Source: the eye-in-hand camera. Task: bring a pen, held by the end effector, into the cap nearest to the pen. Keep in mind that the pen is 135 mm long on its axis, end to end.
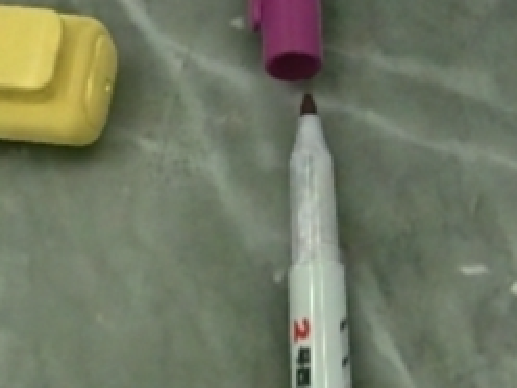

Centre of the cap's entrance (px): (293, 67)
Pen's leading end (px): (307, 93)
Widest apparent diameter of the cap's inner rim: 50 px
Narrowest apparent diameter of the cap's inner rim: 27 px
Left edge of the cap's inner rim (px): (268, 69)
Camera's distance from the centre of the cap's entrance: 13.8 cm
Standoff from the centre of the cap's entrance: 3 mm
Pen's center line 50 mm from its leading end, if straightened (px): (323, 352)
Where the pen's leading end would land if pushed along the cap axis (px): (306, 79)

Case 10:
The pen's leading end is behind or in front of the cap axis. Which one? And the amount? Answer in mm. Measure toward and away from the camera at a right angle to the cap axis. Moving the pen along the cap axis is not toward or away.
Behind, 4 mm

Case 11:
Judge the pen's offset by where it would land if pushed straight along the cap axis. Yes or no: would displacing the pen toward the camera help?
Yes

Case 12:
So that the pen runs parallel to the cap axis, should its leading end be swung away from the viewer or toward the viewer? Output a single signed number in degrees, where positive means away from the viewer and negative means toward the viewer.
-4

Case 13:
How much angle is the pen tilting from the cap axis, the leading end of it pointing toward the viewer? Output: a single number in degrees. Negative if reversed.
-4
